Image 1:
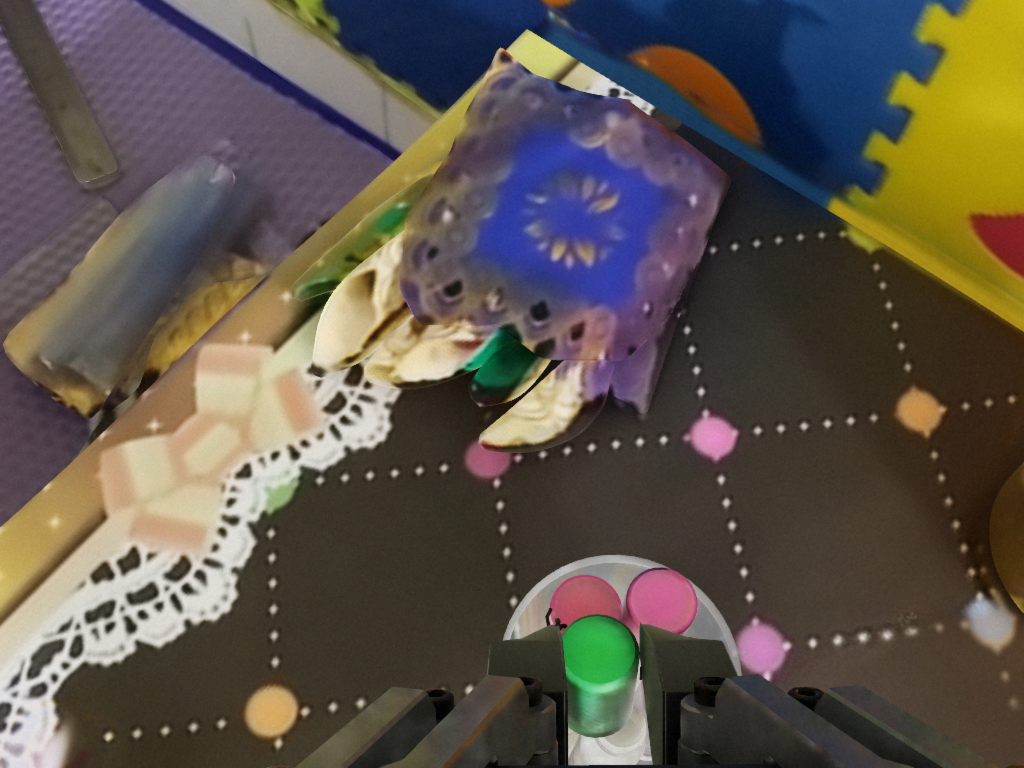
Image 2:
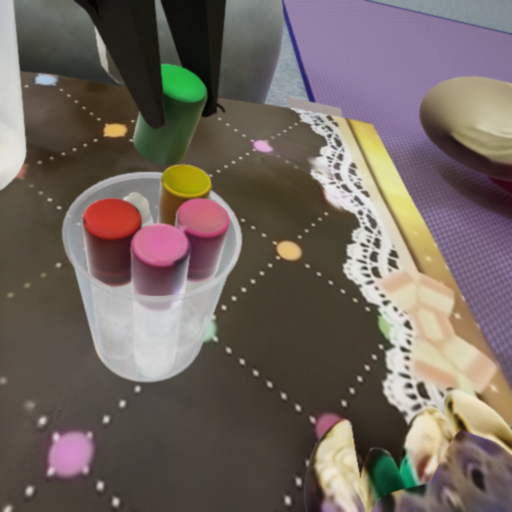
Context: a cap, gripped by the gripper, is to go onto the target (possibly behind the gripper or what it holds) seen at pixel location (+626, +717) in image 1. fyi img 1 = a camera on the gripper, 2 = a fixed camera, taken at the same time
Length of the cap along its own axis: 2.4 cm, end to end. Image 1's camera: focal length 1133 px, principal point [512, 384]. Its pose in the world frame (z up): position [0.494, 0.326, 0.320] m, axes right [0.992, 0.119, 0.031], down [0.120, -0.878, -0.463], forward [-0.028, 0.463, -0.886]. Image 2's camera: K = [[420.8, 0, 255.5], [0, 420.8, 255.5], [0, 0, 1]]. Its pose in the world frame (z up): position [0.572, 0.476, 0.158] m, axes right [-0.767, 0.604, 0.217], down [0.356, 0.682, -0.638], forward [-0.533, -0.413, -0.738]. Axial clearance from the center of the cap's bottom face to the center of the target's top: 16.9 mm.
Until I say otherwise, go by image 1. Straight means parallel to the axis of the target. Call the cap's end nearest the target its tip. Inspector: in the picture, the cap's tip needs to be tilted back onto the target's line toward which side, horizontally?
Left
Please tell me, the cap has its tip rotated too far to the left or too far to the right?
Too far to the right.
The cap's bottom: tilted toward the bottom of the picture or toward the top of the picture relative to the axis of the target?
Down
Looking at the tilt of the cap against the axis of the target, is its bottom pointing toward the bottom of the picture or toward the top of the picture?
Down
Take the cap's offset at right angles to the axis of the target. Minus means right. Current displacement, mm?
8.9 mm
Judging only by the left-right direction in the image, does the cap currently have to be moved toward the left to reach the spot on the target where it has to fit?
No
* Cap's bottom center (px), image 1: [594, 700]
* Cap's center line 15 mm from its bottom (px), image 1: [596, 668]
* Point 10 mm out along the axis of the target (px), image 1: [632, 707]
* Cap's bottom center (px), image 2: [160, 145]
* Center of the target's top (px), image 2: [135, 195]
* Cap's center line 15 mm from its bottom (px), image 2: [171, 107]
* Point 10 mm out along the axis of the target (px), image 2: [135, 171]
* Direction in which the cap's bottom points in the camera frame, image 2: [-0.40, 0.51, 0.76]
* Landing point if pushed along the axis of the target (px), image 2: [157, 186]
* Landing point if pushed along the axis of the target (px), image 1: [587, 716]
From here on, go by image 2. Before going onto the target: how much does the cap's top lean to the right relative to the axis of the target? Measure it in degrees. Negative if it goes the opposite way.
+10
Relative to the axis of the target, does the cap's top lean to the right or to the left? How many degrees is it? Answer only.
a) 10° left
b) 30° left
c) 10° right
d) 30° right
c
